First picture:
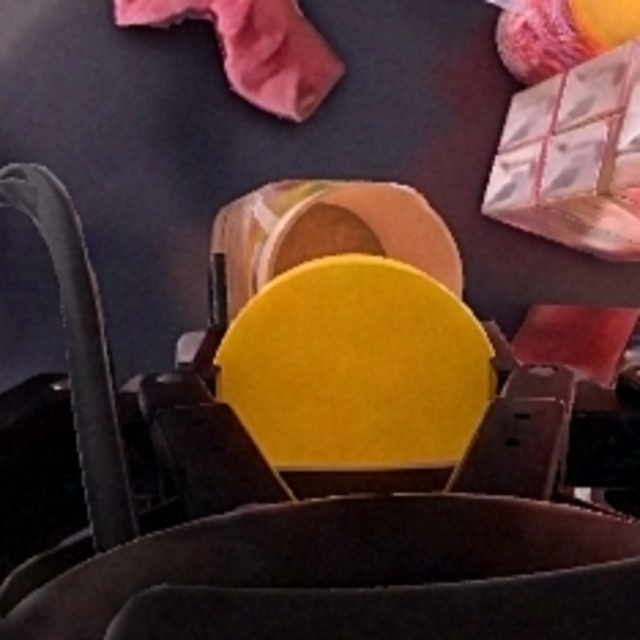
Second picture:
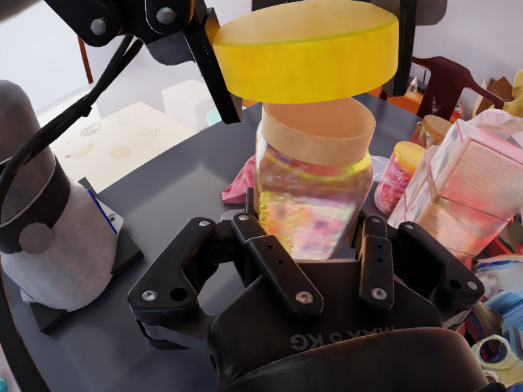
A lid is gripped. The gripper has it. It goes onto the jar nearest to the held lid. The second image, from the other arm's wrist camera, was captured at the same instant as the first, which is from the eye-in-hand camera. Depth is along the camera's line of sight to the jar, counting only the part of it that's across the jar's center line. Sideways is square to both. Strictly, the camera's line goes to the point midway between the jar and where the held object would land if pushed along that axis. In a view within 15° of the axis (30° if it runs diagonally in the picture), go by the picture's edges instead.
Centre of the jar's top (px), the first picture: (368, 283)
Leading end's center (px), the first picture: (353, 385)
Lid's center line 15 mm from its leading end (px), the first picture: (355, 403)
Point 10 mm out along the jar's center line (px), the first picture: (381, 284)
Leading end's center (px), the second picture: (308, 58)
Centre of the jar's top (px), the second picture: (320, 107)
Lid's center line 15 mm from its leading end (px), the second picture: (301, 16)
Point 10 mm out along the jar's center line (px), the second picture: (323, 88)
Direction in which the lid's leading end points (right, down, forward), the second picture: [0.22, 0.61, 0.76]
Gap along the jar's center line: 29 mm
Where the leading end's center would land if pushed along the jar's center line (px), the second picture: (298, 129)
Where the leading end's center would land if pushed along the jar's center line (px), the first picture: (321, 368)

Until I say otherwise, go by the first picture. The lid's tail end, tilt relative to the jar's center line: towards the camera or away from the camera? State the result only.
Towards

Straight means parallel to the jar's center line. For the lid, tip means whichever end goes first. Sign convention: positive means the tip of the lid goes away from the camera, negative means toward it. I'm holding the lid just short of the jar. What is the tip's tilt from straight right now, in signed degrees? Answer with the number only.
13

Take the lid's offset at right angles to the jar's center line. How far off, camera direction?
6 mm too close to the camera.

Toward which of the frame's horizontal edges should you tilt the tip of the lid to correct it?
Toward the bottom edge

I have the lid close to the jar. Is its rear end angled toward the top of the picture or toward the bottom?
Bottom
